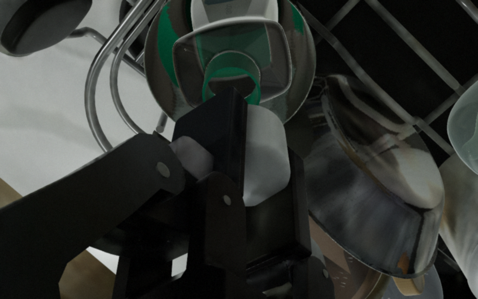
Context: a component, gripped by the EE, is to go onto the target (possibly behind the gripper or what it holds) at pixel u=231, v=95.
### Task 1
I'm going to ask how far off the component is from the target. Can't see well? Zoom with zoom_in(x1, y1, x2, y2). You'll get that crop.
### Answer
zoom_in(160, 20, 350, 210)
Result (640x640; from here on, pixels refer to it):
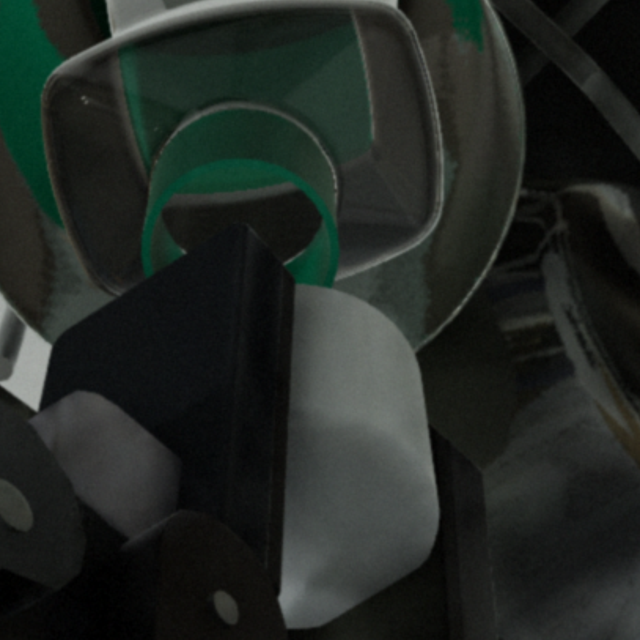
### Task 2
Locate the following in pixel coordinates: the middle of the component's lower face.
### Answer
[289, 395]
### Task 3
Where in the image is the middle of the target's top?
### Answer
[240, 253]
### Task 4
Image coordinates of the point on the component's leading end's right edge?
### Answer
[421, 393]
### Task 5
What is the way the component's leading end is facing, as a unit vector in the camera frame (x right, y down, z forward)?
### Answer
[-0.02, -0.61, 0.79]
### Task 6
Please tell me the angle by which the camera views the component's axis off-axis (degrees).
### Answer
36°
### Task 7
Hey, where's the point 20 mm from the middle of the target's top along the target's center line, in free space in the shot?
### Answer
[237, 339]
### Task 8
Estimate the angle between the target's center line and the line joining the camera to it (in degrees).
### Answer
23°
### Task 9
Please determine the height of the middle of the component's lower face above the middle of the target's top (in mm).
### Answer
27.5 mm
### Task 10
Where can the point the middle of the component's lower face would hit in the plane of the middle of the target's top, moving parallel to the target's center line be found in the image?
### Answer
[285, 269]
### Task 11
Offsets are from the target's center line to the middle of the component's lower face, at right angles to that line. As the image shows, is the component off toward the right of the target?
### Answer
Yes
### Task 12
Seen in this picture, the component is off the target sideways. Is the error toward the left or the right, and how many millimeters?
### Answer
Toward the right, 4.6 mm
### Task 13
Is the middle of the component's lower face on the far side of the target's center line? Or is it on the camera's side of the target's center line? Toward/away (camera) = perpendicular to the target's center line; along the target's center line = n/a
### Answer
Far side
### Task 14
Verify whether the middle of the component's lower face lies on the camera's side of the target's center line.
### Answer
No
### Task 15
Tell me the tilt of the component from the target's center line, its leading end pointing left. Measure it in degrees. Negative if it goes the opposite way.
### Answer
1
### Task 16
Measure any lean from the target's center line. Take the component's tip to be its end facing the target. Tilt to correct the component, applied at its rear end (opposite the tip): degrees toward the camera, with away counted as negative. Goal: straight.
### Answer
8°
